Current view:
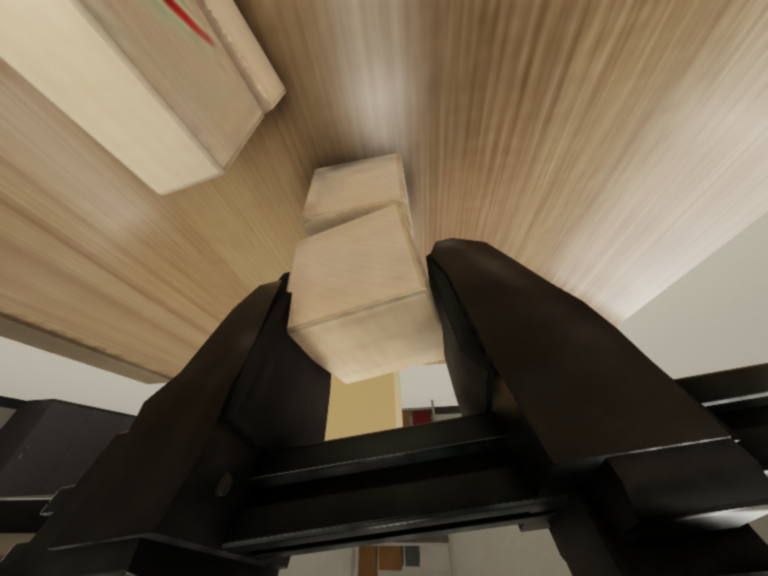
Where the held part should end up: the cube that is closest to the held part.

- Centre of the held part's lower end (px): (367, 261)
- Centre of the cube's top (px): (365, 249)
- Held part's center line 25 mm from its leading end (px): (373, 329)
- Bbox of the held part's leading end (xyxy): [294, 199, 427, 304]
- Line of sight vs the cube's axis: 43.2°
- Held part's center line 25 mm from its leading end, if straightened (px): (365, 335)
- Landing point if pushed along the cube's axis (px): (368, 248)
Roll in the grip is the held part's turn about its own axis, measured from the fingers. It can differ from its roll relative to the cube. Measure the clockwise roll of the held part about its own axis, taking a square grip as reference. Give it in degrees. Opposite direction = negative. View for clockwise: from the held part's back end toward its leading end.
-8.7
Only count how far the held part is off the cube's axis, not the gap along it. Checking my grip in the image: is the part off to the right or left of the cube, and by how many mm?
Right, 0.9 mm
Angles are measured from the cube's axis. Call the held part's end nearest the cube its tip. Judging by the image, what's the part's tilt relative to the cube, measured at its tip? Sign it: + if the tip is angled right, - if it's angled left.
-4.3°
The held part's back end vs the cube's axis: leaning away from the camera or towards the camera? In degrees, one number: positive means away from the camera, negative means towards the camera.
-5.9
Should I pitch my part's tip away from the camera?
No.
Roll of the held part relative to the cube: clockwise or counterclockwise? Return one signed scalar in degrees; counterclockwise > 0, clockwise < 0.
+8.1
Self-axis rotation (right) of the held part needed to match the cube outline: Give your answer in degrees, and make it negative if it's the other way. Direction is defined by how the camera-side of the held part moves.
+8.1
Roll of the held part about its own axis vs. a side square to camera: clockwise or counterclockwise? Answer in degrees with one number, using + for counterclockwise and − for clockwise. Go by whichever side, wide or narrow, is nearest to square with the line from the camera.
+19.6
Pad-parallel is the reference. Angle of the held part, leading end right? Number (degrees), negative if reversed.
+0.3
